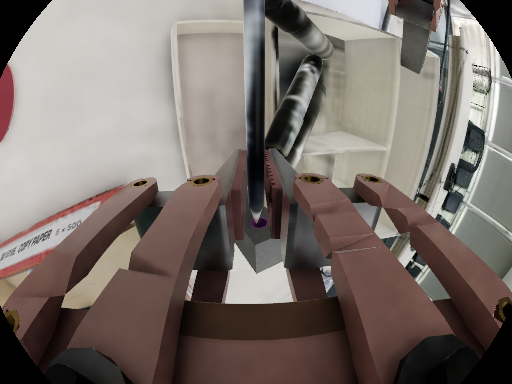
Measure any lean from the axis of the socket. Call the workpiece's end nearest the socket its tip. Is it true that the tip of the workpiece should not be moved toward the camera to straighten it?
No

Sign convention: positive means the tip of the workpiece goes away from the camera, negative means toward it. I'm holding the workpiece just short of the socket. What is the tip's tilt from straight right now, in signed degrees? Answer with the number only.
9

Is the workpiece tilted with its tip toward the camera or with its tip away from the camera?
It's tilted 9° with its tip away from the camera.

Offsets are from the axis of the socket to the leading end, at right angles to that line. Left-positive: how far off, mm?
1.9 mm

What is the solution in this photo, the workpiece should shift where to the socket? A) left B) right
B

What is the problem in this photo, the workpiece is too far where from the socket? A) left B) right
A
